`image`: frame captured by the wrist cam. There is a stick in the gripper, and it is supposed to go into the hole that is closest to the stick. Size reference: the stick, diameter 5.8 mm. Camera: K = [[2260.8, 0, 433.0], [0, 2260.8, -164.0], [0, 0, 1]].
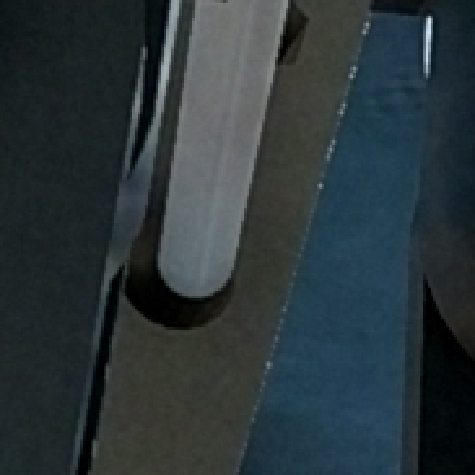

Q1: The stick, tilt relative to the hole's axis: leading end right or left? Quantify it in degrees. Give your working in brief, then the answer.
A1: Leading end at (195, 265)
30 mm back along its center line: (223, 102)
If it were straight, that would be at (325, 90)
The difference has a component of 97.8 px left
At about 14.04 px/mm, that's 97.8 / 14.04 = 7.0 mm
Its rear end leans asin(7.0 / 30) = 13° that way, so its leading end points right
So: Right, 13°
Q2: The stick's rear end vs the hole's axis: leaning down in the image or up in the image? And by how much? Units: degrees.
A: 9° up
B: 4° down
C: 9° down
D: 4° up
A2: B
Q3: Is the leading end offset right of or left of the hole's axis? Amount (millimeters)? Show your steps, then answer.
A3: Leading end at (195, 265), hole at (176, 271)
Gap along the axis ≈ 2.4 mm
Pushed straight in, it lands at (186, 277)
Its miss has a component of 10.4 px right
Scale that way ≈ 12.16 px/mm
Offset = 10.4 / 12.16 = 0.9 mm
So: Right, 0.9 mm
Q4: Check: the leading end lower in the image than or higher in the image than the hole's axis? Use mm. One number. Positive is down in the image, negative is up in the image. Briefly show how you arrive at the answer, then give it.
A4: Leading end at (195, 265), hole at (176, 271)
Gap along the axis ≈ 2.4 mm
Pushed straight in, it lands at (186, 277)
Its miss has a component of 4.1 px down in the image
Scale that way ≈ 11.54 px/mm
Offset = 4.1 / 11.54 = 0.4 mm
So: +0.4
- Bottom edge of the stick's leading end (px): (192, 301)
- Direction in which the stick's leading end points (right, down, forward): [-0.15, 0.53, 0.83]
